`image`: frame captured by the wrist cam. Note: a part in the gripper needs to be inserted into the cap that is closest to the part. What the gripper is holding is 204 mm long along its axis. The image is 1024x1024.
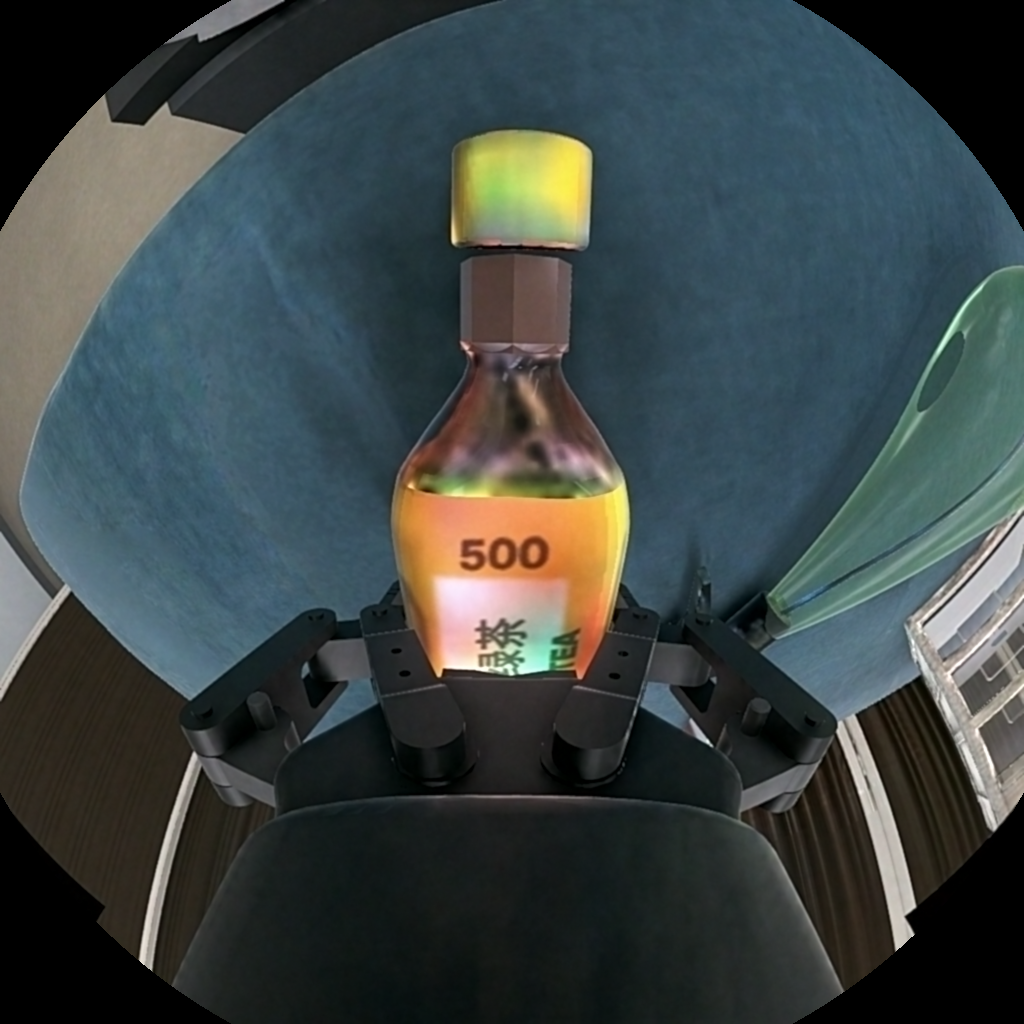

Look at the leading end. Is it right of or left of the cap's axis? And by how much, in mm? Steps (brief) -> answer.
Leading end at (516, 262), cap at (519, 247)
Gap along the axis ≈ 4.0 mm
Pushed straight in, it lands at (516, 247)
Its miss has a component of 3.6 px left
Scale that way ≈ 4.08 px/mm
Offset = 3.6 / 4.08 = 0.9 mm
Answer: Left, 0.9 mm

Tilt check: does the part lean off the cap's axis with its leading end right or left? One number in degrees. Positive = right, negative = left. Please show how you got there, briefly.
Leading end at (516, 262)
50 mm back along its center line: (512, 448)
If it were straight, that would be at (511, 438)
The difference has a component of 0.9 px right
At about 3.53 px/mm, that's 0.9 / 3.53 = 0.3 mm
Its back end leans asin(0.3 / 50) = 0° that way
Answer: 0

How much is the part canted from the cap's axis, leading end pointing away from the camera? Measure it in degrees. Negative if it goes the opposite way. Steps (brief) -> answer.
Leading end at (516, 262)
50 mm back along its center line: (512, 448)
If it were straight, that would be at (511, 438)
The difference has a component of 11.2 px closer to the camera
At about 1.53 px/mm, that's 11.2 / 1.53 = 7.3 mm
Its back end leans asin(7.3 / 50) = 8° that way, so its leading end points farther from the camera
Answer: 8

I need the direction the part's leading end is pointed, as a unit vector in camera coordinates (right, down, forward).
[0.02, -0.89, -0.46]
